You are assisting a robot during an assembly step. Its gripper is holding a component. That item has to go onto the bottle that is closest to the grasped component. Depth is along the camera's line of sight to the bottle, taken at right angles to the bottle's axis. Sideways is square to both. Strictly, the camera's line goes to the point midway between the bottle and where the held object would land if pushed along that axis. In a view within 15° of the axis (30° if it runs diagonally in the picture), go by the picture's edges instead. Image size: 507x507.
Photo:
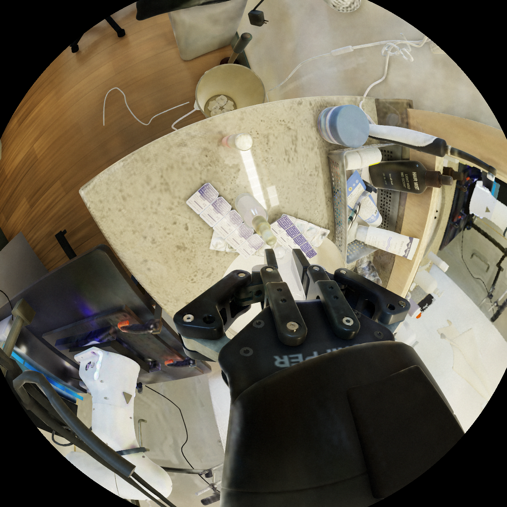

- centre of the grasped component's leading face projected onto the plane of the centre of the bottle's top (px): [270, 239]
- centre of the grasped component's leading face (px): [280, 255]
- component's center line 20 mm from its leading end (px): [284, 270]
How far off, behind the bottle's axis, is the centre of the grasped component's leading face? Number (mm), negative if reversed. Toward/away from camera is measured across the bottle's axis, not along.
-2.7
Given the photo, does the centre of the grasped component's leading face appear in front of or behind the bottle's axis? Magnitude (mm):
in front, 2.7 mm
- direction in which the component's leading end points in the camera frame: [-0.05, -0.60, 0.80]
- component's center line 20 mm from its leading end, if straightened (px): [289, 268]
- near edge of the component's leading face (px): [275, 247]
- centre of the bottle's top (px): [271, 241]
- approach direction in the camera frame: [-0.26, -0.54, 0.80]
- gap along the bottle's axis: 29.9 mm
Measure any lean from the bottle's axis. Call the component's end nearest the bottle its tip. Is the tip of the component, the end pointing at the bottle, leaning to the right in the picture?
Yes
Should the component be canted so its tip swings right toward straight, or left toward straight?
Left
